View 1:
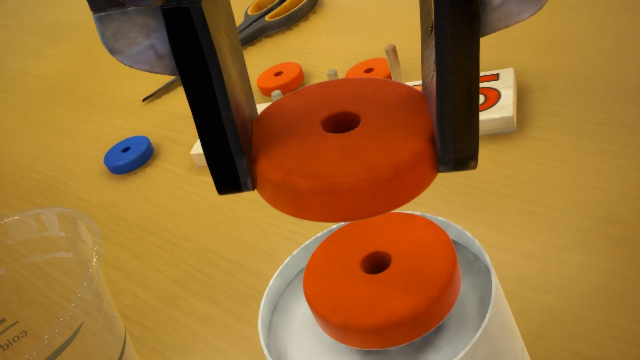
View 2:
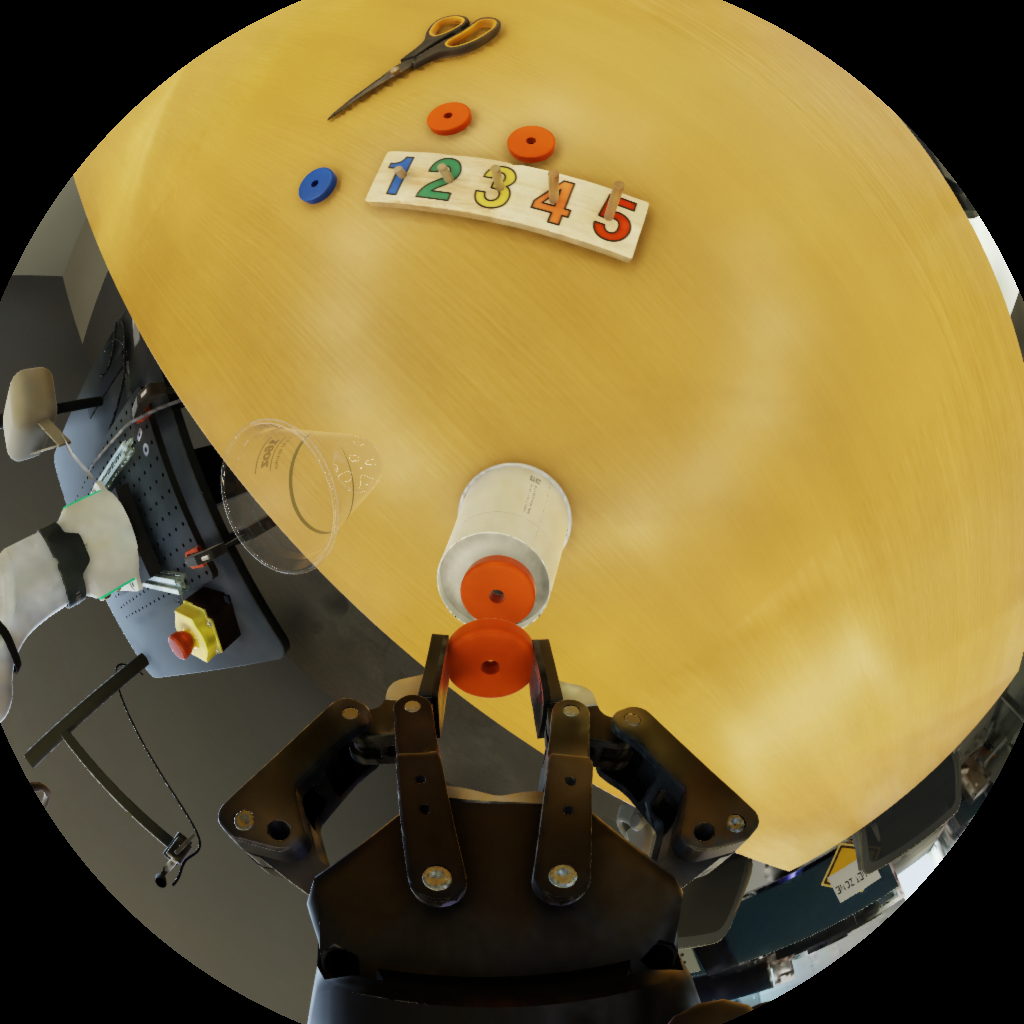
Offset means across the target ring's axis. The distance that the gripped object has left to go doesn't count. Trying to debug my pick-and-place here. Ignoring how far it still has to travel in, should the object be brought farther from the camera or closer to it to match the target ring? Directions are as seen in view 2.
Closer

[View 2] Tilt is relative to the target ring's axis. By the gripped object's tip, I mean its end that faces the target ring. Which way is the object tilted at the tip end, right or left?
Left

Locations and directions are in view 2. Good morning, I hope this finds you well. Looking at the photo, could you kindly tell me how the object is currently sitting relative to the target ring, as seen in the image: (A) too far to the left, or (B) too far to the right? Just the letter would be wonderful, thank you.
B
